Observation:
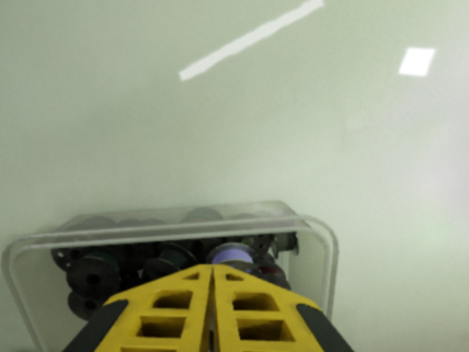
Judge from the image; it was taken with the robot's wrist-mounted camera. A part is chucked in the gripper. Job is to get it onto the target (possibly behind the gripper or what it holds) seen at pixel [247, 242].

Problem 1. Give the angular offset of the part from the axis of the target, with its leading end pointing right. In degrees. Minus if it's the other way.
2

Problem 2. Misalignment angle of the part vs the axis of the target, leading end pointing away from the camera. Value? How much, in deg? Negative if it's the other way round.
-11

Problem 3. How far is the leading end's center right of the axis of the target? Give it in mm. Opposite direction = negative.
-7.9

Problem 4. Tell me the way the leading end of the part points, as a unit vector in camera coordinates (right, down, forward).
[0.00, -0.53, 0.85]

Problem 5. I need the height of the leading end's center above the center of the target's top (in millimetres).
13.6 mm

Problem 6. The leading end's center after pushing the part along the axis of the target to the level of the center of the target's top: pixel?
(229, 244)
